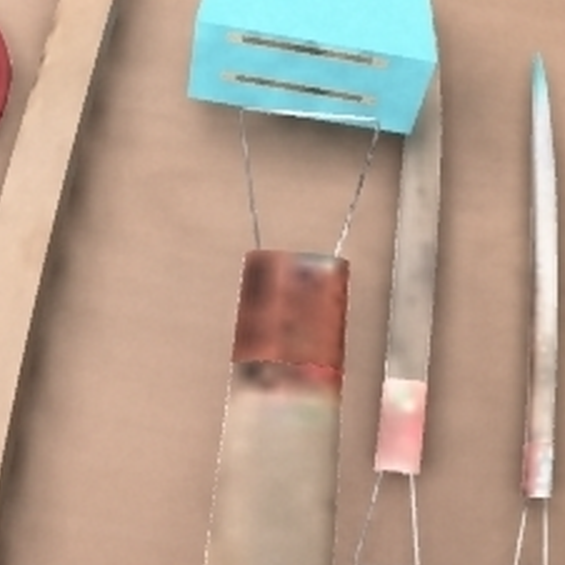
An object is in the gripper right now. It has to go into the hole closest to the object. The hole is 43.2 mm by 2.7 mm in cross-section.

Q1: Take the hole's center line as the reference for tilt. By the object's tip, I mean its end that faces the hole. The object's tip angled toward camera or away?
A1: toward
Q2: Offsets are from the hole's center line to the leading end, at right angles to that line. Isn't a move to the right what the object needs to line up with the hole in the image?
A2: No
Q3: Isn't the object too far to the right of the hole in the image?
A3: Yes
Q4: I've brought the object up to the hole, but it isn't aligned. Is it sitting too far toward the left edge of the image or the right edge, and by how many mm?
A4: The right edge, 2.3 mm
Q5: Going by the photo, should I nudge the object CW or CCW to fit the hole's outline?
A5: Nudge it 7° CW.
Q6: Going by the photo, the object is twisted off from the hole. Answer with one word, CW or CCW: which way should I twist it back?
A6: CW
